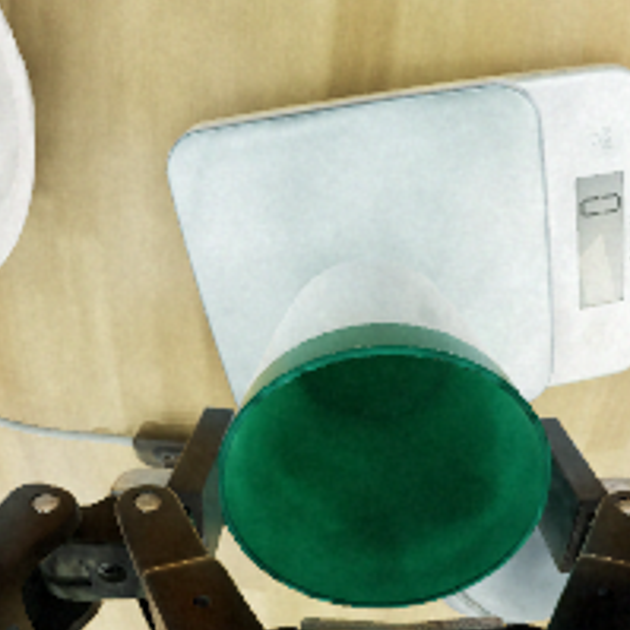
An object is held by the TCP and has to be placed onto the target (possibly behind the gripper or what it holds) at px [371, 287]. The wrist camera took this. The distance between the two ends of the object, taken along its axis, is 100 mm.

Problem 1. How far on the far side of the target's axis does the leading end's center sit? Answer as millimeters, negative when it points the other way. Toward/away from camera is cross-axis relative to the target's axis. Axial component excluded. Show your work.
Leading end at (369, 340), target at (371, 287)
Gap along the axis ≈ 26.3 mm
Pushed straight on, it lands at (371, 306)
Its miss has a component of 19.2 px away from the camera
Scale that way ≈ 2.12 px/mm
Offset = 19.2 / 2.12 = 9.1 mm
So: 9.1

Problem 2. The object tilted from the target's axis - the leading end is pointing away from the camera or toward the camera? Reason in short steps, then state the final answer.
Leading end at (369, 340)
50 mm back along its center line: (375, 400)
If it were straight, that would be at (364, 426)
The difference has a component of 25.0 px toward the camera
At about 2.51 px/mm, that's 25.0 / 2.51 = 10.0 mm
Its tail end leans asin(10.0 / 50) = 12° that way, so its leading end points away from the camera
So: Away

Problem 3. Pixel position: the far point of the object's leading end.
(366, 413)
